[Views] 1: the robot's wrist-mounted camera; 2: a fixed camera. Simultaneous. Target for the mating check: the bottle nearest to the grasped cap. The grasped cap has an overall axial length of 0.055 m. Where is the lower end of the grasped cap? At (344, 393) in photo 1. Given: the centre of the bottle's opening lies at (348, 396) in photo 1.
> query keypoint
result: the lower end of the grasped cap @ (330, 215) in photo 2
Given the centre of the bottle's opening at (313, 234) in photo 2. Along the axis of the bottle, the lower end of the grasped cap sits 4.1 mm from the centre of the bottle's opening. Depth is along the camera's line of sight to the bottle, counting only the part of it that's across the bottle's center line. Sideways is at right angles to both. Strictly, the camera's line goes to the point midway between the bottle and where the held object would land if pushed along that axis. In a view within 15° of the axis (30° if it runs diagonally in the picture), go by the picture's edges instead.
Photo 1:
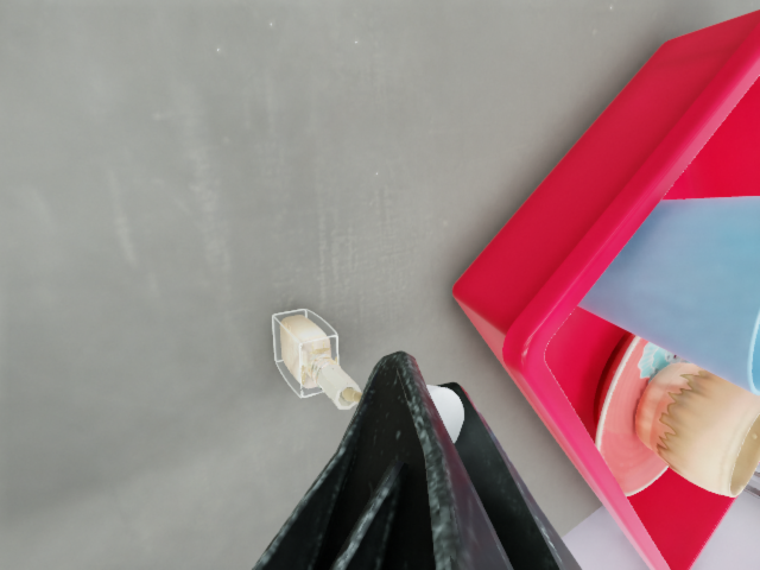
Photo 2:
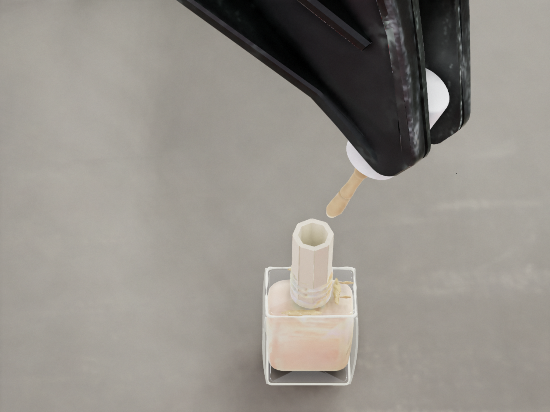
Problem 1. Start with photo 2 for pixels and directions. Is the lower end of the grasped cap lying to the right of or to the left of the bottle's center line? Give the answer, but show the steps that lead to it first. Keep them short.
Leading end at (330, 215), bottle at (313, 234)
Gap along the axis ≈ 4.1 mm
Pushed straight in, it lands at (329, 224)
Its miss has a component of 16.3 px right
Scale that way ≈ 3.67 px/mm
Offset = 16.3 / 3.67 = 4.4 mm
Answer: Right

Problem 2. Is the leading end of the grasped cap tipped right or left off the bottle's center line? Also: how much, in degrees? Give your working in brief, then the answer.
Leading end at (330, 215)
20 mm back along its center line: (361, 172)
If it were straight, that would be at (333, 166)
The difference has a component of 28.4 px right
At about 3.86 px/mm, that's 28.4 / 3.86 = 7.4 mm
Its back end leans asin(7.4 / 20) = 22° that way, so its leading end points left
Answer: Left, 22 deg

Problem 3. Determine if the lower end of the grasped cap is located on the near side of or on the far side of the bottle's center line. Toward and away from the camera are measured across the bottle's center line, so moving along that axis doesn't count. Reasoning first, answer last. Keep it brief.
Photo 2: leading end at (330, 215), bottle at (313, 234)
Photo 1: leading end at (344, 393), bottle at (348, 396)
Let g be the gap along the axis, d the offset away from photo 2's camera, and s the offset to the right in photo 2
s ≈ 4.4 mm
In photo 2 it looks 5.5 mm out along the axis: 0.62 g + 0.79 d - 0.01 s = 5.5
In photo 1 it looks -1.8 mm out along the axis: 0.65 g - 0.47 d - 0.59 s = -1.8
Solving: g = 4.0 mm, d = 3.9 mm
Answer: Far side
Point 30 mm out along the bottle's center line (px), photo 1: (391, 442)
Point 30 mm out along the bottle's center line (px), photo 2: (316, 161)
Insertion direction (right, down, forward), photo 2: [0.00, 0.63, 0.77]
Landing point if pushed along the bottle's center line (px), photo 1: (339, 388)

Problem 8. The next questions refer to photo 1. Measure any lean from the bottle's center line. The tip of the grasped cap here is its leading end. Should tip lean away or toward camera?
toward

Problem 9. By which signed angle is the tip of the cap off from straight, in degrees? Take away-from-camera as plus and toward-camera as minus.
+17°
